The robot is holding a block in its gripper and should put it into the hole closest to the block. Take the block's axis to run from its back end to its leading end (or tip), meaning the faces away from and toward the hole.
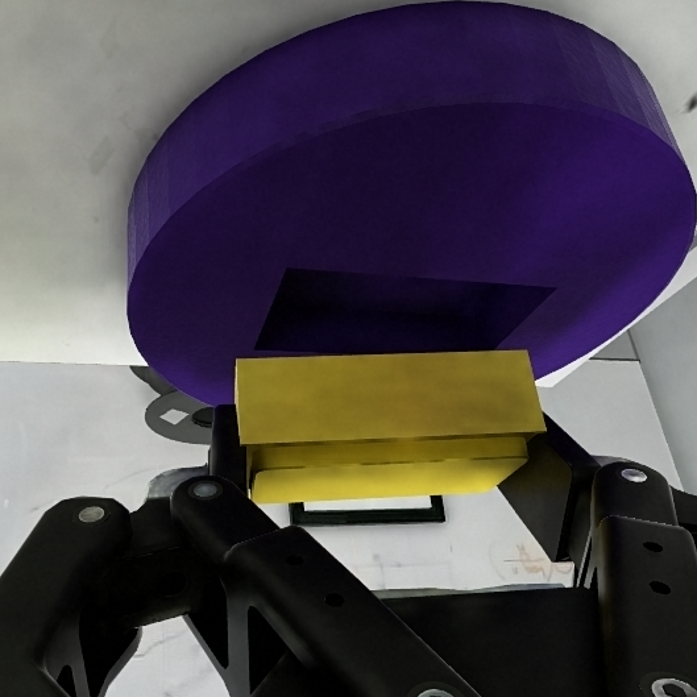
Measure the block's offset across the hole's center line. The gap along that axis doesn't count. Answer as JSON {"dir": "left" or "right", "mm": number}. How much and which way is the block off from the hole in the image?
{"dir": "left", "mm": 10}
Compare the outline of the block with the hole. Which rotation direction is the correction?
Clockwise
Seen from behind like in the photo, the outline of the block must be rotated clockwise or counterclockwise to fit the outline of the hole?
clockwise
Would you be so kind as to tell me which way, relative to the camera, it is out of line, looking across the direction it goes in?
Toward the camera
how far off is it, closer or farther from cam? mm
closer, 3 mm
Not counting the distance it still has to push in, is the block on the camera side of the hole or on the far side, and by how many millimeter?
On the camera side, 3 mm.
